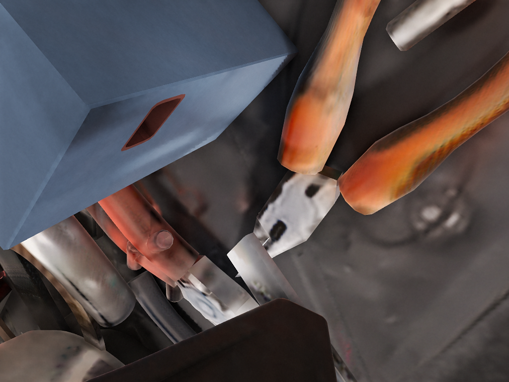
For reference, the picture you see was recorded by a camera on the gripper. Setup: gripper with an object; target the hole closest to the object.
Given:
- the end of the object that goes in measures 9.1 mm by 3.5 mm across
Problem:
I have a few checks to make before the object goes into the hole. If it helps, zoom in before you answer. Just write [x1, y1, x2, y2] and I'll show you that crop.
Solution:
[90, 30, 380, 320]
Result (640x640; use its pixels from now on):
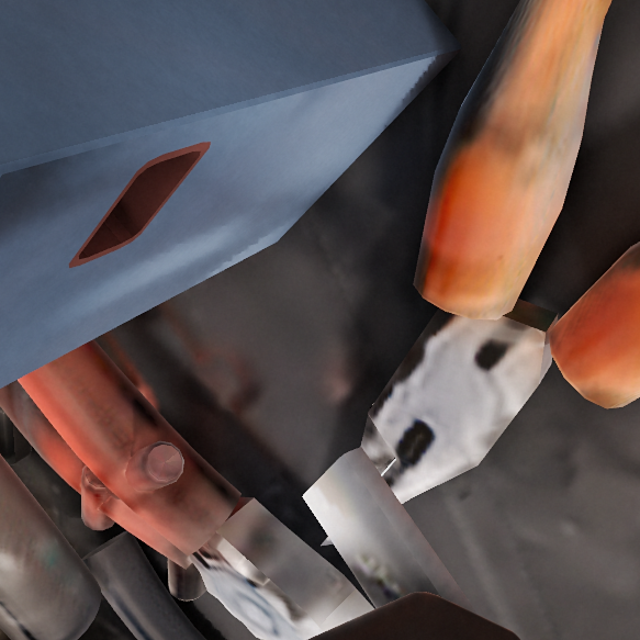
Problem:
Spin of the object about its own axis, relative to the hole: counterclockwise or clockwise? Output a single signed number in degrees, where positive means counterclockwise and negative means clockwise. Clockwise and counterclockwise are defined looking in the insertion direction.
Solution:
1
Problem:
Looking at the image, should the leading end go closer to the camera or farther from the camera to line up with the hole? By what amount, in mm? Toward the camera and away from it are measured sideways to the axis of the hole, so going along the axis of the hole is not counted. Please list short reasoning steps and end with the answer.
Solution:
Leading end at [331, 472], hole at [139, 205]
Gap along the axis ≈ 33.1 mm
Pushed straight in, it lands at [134, 237]
Its miss has a component of 21.3 px farther from the camera
Scale that way ≈ 2.67 px/mm
Offset = 21.3 / 2.67 = 8.0 mm
So: 8.0 mm closer
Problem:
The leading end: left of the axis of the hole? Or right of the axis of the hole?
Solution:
Left
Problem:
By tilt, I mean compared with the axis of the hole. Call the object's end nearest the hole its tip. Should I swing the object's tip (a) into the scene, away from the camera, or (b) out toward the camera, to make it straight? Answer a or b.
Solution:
b
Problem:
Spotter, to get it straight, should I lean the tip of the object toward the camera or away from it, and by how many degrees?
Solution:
Toward the camera, 17°
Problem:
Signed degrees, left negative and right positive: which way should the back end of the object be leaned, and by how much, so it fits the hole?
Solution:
+5°
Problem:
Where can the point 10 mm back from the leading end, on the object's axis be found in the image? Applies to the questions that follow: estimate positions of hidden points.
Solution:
[384, 549]
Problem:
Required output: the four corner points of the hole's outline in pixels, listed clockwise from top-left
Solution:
[144, 167], [206, 147], [135, 237], [73, 263]
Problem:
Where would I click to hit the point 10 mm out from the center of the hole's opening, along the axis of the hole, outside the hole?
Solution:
[204, 283]
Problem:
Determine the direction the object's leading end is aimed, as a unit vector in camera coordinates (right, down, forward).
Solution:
[-0.57, -0.77, 0.29]
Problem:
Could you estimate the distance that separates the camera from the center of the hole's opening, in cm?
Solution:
8.8 cm
